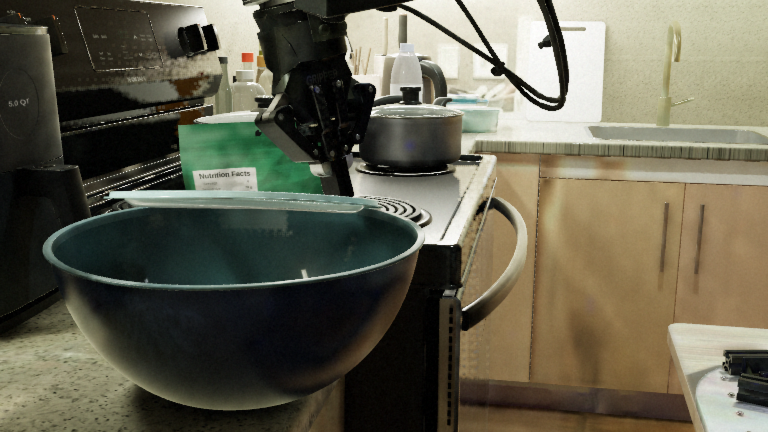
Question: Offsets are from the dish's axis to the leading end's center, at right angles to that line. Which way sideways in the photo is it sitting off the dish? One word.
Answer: right
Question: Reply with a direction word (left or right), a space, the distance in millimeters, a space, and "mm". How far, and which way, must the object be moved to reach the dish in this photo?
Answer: left 3.8 mm
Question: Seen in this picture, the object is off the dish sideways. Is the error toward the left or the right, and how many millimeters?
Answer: Toward the right, 3.8 mm
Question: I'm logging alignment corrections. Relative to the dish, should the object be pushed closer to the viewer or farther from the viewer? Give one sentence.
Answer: It should be pushed closer to the viewer.
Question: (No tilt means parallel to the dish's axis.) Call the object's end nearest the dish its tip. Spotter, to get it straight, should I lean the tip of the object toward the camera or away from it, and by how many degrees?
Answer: Away from the camera, 11.1°
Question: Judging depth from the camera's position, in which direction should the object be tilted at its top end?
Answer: Toward the camera's position
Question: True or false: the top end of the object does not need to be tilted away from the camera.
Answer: True
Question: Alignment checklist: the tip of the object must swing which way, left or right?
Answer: right
